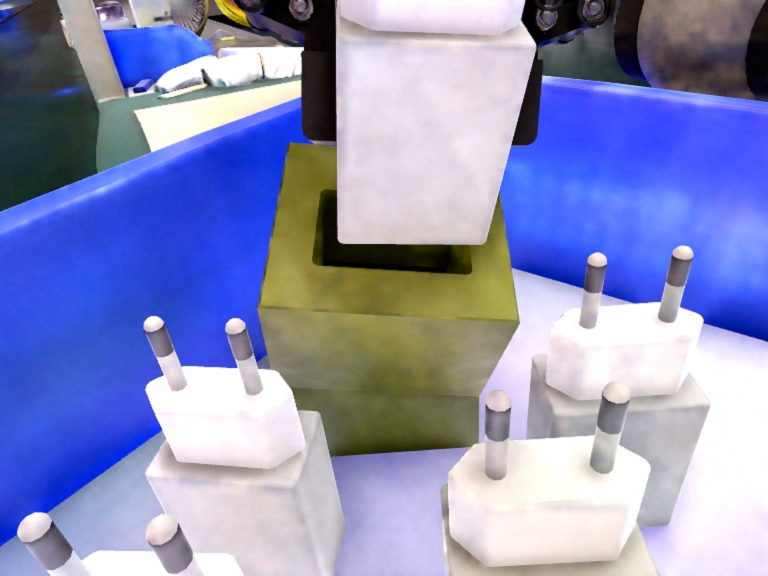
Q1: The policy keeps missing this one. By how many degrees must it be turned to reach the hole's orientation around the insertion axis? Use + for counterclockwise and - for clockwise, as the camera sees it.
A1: -3.7°

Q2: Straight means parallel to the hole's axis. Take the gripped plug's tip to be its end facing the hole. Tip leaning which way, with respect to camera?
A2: Toward the camera.

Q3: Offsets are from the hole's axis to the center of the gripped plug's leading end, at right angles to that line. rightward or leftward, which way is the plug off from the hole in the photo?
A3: rightward

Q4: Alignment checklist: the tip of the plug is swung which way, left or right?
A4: right

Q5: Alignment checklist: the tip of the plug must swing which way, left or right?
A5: left

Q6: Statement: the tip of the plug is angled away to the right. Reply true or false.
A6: true
